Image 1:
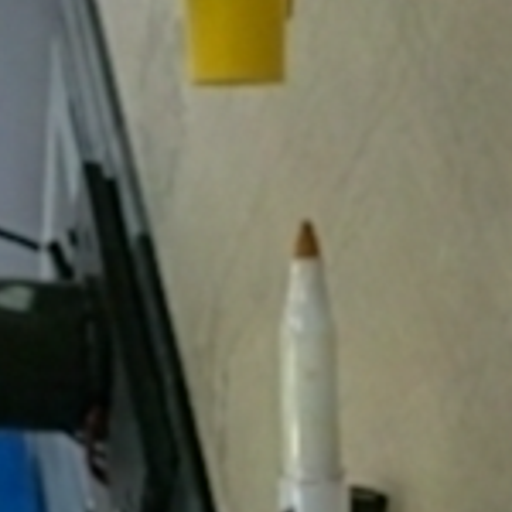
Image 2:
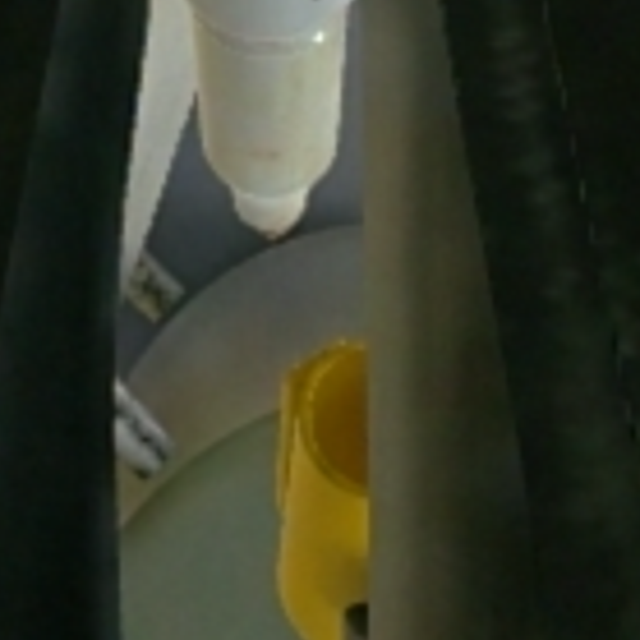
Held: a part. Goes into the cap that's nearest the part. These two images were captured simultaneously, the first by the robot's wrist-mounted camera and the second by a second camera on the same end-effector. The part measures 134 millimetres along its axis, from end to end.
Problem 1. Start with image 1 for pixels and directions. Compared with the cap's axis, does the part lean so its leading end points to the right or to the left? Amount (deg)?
0.8° left
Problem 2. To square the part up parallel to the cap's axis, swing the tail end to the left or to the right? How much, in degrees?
0.8° left
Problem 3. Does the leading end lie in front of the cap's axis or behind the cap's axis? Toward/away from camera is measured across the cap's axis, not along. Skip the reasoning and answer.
behind
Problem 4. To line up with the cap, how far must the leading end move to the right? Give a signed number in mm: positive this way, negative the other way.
-7.7
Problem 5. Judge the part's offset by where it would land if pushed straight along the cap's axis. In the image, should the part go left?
Yes
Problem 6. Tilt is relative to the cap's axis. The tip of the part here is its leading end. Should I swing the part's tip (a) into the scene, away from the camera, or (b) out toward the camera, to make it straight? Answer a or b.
a
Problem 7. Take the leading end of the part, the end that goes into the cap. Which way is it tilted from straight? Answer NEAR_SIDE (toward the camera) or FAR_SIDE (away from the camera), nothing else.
NEAR_SIDE
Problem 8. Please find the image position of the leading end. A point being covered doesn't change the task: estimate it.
(306, 219)
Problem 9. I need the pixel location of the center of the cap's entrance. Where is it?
(239, 83)
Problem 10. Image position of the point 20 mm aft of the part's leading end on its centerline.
(310, 376)
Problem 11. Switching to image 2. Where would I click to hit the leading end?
(269, 229)
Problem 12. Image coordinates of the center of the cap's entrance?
(380, 417)
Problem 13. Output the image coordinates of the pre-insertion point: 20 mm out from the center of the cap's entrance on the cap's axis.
(396, 309)
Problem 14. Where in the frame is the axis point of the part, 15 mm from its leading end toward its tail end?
(269, 121)
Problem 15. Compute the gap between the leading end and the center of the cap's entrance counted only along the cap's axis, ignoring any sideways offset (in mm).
14.8
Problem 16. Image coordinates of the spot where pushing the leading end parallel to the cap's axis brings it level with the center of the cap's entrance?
(267, 312)
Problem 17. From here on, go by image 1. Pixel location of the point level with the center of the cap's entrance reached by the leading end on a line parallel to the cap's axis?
(304, 86)
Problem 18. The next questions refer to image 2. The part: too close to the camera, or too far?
Too far
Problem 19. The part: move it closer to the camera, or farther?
Closer
